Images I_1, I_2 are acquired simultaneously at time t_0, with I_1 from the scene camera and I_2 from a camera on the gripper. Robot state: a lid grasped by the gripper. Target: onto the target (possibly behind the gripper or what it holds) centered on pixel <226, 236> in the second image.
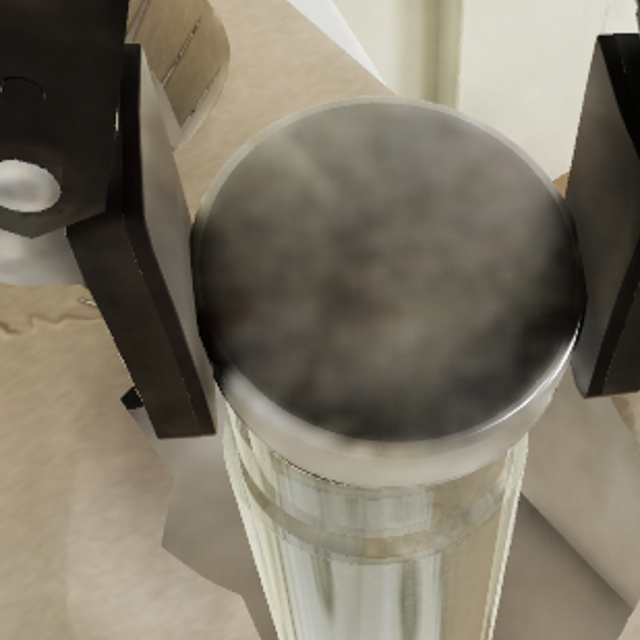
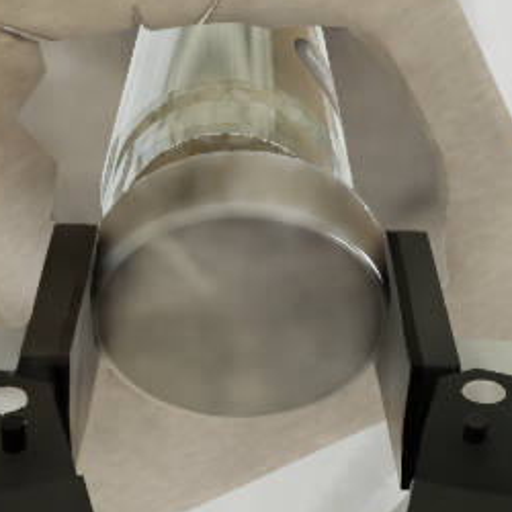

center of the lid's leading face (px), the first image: [390, 314]
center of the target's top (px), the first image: [375, 369]
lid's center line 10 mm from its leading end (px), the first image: [392, 276]
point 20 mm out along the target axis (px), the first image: [370, 263]
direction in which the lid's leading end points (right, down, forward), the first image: [-0.15, 0.27, 0.95]
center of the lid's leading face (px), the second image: [240, 264]
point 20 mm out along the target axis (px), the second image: [224, 298]
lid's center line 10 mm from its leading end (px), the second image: [240, 310]
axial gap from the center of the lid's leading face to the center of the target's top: 10.2 mm
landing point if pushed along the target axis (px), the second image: [240, 234]
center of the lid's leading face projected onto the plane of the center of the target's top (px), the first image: [392, 364]

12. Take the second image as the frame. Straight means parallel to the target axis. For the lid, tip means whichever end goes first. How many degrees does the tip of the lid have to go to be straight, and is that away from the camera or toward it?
15°, away from the camera
